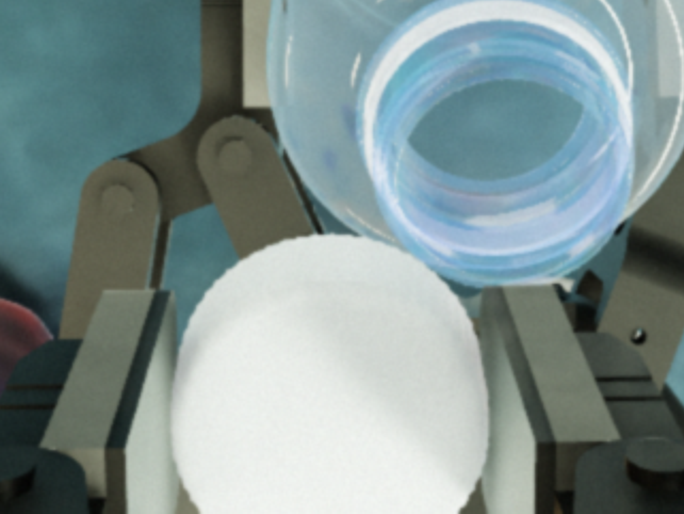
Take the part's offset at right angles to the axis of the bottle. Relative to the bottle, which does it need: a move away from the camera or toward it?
toward

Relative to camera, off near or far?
Far

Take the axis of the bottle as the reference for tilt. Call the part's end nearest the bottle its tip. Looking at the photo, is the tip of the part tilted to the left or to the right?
To the left.

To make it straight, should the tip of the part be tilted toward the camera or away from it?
The tip should be tilted 8° toward the camera.

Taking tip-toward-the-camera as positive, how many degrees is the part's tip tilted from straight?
-8 degrees

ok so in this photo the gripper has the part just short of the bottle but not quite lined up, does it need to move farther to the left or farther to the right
farther to the right

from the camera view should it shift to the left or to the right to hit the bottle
to the right
